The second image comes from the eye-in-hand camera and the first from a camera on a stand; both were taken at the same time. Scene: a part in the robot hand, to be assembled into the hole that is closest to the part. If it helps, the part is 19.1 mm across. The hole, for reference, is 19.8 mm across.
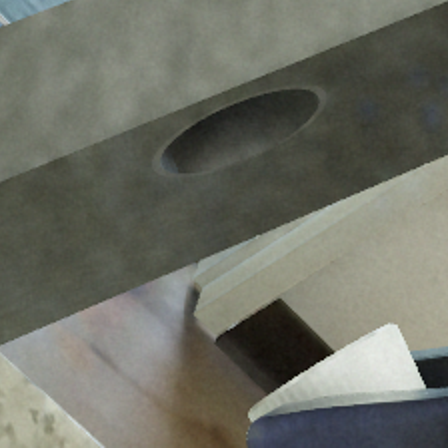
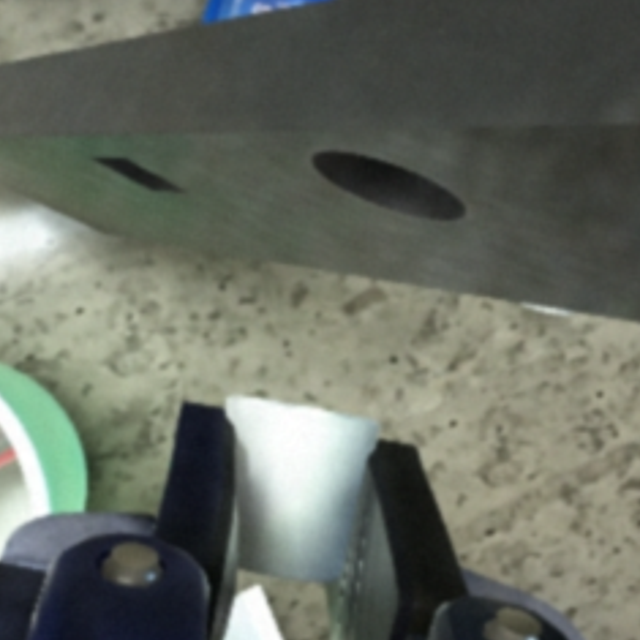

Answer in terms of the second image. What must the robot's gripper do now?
Tilt the part's rear end 10 degrees to the left, pivoting on its leading end. Shift the part 2.6 mm toward the viewer. Then slide it straight in.
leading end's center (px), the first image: [320, 366]
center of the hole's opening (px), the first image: [241, 132]
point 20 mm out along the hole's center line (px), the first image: [307, 286]
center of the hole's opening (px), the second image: [387, 187]
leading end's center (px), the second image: [304, 408]
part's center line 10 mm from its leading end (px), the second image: [289, 490]
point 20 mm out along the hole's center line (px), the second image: [329, 341]
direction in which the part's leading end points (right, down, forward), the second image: [0.18, -0.98, 0.11]
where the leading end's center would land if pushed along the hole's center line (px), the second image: [385, 192]
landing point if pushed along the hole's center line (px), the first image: [226, 143]
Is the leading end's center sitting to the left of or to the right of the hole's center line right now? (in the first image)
left
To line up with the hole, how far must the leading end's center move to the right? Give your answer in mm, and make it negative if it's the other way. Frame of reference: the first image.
2.1
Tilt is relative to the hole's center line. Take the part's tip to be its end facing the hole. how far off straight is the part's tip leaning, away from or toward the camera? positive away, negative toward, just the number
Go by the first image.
-8°
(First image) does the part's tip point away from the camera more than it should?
no
